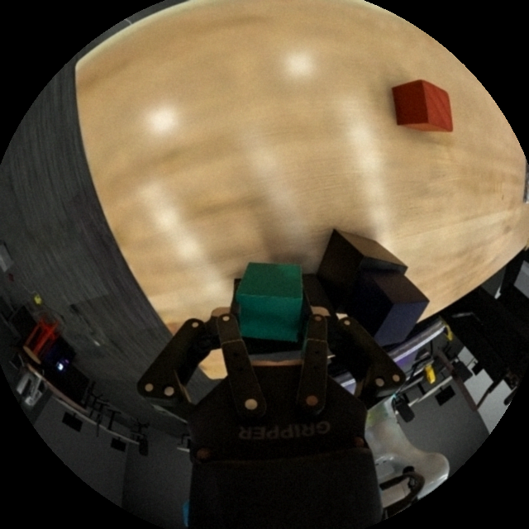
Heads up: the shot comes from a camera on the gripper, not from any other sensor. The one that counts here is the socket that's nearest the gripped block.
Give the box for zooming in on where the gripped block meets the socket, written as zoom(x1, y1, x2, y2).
zoom(140, 240, 320, 420)
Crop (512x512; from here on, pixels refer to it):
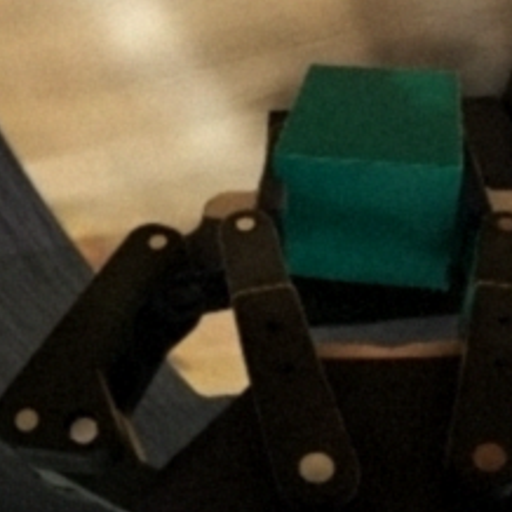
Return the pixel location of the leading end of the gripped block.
(375, 231)
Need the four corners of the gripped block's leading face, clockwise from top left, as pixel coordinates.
(316, 179), (448, 189), (447, 292), (287, 277)
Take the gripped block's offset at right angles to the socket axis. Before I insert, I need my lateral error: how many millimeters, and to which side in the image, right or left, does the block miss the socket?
20 mm, left
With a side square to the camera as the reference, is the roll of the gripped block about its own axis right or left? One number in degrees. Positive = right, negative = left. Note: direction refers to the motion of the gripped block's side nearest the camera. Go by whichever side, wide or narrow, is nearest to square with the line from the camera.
-5
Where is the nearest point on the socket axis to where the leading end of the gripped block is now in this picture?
(438, 226)
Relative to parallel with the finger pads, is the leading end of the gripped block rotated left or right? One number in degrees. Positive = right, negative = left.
2
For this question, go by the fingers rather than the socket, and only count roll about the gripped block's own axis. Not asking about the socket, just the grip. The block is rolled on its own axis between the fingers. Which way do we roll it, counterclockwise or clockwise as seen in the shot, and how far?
Counterclockwise, 9°
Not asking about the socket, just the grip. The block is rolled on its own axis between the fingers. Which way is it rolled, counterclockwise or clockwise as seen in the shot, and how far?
Clockwise, 9°
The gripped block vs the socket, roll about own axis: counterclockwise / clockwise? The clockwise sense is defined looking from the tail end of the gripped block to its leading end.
Clockwise
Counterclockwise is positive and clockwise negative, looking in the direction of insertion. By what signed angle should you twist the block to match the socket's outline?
+13°
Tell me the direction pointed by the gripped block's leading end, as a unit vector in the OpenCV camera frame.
[0.01, 0.87, 0.49]
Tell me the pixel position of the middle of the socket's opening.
(437, 229)
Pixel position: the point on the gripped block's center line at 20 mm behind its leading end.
(376, 183)
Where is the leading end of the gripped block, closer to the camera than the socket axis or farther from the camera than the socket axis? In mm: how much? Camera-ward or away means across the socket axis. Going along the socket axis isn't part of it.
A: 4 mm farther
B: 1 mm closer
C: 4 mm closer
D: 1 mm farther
C
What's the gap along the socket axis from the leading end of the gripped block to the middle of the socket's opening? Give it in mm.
2 mm
